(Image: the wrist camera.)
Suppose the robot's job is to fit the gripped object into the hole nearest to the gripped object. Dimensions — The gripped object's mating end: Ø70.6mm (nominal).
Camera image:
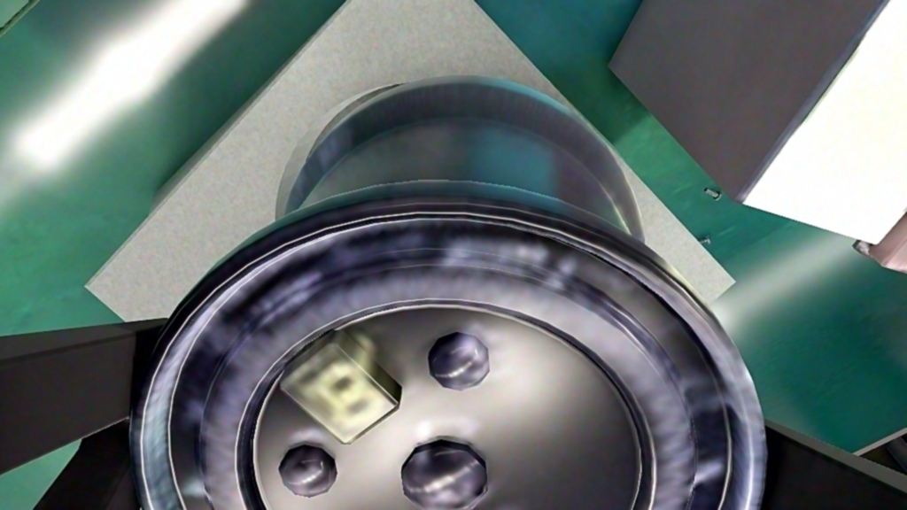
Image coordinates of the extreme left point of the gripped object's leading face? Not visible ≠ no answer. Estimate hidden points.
(293, 244)
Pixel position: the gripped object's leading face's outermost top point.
(461, 73)
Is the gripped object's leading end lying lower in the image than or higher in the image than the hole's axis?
higher
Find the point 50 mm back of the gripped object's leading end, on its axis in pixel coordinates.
(451, 385)
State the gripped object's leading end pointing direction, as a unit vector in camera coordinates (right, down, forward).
[0.04, -0.40, 0.91]
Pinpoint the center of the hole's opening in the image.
(416, 227)
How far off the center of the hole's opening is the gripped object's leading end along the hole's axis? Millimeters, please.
Can't tell exactly when looking along the axis: about 29 to 48 mm. A side view would settle it.
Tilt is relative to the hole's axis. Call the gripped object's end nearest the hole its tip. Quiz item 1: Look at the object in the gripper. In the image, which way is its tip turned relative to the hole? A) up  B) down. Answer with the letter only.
A
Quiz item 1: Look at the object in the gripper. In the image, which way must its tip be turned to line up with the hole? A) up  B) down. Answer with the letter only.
B
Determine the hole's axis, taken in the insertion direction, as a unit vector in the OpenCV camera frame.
[0.01, -0.24, 0.97]
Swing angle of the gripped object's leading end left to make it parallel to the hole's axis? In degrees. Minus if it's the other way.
2
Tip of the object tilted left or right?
Right
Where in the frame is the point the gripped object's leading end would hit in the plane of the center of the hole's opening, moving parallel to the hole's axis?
(461, 217)
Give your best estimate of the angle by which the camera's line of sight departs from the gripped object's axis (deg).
23°
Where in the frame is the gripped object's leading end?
(462, 247)
